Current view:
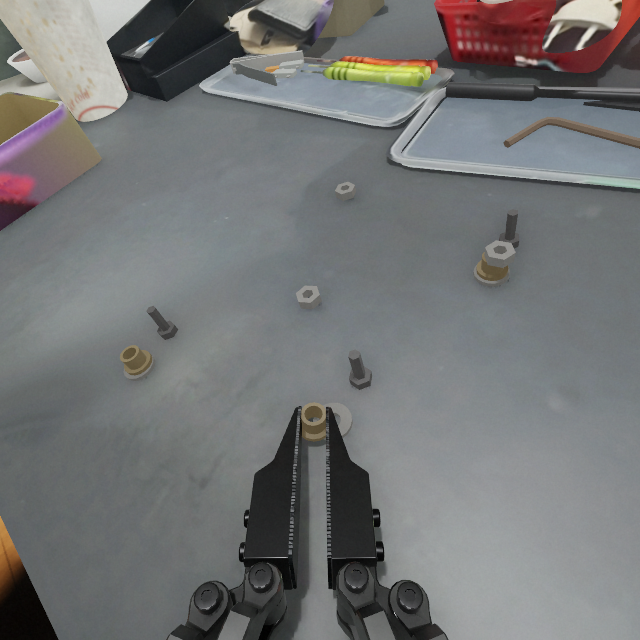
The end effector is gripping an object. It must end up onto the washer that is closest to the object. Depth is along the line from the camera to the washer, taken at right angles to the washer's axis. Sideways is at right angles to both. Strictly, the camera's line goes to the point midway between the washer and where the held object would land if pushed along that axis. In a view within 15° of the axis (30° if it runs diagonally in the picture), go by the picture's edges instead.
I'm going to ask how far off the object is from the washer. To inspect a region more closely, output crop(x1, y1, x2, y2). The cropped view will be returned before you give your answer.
crop(250, 350, 380, 480)
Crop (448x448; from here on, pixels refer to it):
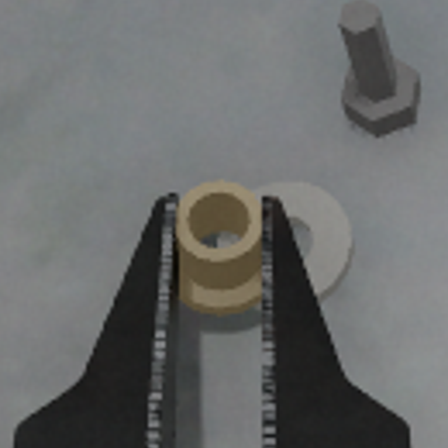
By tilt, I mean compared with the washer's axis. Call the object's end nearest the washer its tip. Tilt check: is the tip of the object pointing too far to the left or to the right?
left
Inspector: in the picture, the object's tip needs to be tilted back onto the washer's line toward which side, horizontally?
Right
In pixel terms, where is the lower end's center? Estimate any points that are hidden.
[222, 258]
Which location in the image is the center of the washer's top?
[283, 242]
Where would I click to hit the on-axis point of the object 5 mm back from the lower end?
[220, 237]
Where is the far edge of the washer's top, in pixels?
[256, 188]
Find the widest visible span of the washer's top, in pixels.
138
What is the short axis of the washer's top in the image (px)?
122
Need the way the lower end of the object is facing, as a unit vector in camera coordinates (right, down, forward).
[0.03, 0.66, 0.75]
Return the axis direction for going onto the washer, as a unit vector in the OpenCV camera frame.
[0.22, 0.63, 0.75]
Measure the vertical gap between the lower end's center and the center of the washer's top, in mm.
2.0
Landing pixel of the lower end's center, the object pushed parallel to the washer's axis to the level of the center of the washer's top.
[226, 266]
